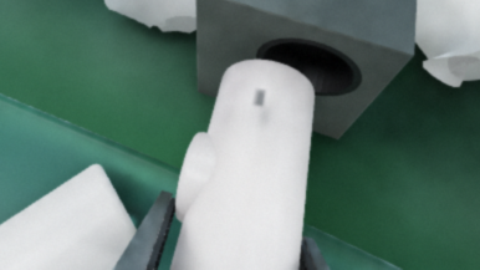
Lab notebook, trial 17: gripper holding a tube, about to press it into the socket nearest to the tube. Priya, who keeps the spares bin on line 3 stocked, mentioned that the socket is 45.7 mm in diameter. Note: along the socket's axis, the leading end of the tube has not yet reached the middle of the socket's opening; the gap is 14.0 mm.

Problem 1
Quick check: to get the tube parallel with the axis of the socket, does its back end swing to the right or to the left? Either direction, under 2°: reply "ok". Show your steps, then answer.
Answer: Leading end at (268, 83)
50 mm back along its center line: (249, 189)
If it were straight, that would be at (237, 188)
The difference has a component of 11.6 px to the right
At about 2.46 px/mm, that's 11.6 / 2.46 = 4.7 mm
Its back end leans asin(4.7 / 50) = 5° that way, so its leading end points to the left
So: Left
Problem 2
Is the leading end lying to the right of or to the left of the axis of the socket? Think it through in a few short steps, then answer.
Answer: Leading end at (268, 83), socket at (306, 69)
Gap along the axis ≈ 14.0 mm
Pushed straight in, it lands at (275, 59)
Its miss has a component of 32.8 px to the left
Scale that way ≈ 2.0 px/mm
Offset = 32.8 / 2.0 = 16.4 mm
So: Left
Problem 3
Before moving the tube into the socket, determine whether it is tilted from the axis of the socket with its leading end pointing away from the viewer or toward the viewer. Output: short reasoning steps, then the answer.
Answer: If it were straight, the tube would be seen about 64° from end-on
It's seen about 60° from end-on
Its back end leans 64 - 60 = 4° toward the viewer, so its leading end points away from the viewer
So: Away
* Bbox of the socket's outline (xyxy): [263, 42, 353, 92]
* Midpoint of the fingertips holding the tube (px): (229, 241)
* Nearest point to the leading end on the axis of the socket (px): (301, 94)
